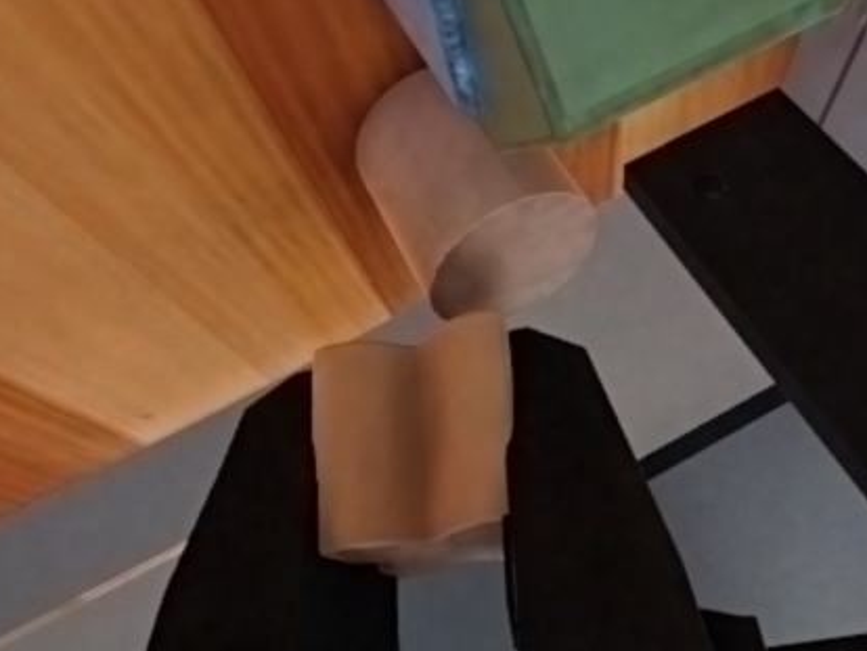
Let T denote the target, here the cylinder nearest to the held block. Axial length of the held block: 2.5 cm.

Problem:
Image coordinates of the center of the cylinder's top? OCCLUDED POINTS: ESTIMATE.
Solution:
(516, 266)
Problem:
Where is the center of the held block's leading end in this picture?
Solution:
(434, 366)
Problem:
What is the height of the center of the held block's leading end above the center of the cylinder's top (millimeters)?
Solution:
10.7 mm
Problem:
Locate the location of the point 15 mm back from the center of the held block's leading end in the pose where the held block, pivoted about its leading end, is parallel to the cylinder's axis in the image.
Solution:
(482, 459)
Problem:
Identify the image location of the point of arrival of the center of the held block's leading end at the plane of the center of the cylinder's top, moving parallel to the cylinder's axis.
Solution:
(404, 308)
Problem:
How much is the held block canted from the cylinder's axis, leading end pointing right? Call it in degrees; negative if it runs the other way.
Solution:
+20
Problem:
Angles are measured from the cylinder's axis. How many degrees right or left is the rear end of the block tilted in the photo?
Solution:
20° left.
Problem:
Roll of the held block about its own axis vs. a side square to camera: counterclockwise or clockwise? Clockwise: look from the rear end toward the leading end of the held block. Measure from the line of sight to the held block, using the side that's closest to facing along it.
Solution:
Counterclockwise
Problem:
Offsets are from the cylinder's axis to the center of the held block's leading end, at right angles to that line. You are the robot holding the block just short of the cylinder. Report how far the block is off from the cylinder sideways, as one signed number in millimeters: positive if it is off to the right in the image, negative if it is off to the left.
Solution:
-17.6 mm
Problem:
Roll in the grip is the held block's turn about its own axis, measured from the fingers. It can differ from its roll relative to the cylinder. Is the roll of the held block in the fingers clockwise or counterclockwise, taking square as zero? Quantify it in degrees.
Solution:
0°
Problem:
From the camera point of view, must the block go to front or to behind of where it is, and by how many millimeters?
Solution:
To behind, 5.4 mm
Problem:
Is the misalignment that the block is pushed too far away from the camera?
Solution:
No
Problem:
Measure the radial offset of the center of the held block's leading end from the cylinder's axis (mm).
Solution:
18.4 mm
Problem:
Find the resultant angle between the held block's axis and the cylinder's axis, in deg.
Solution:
20°
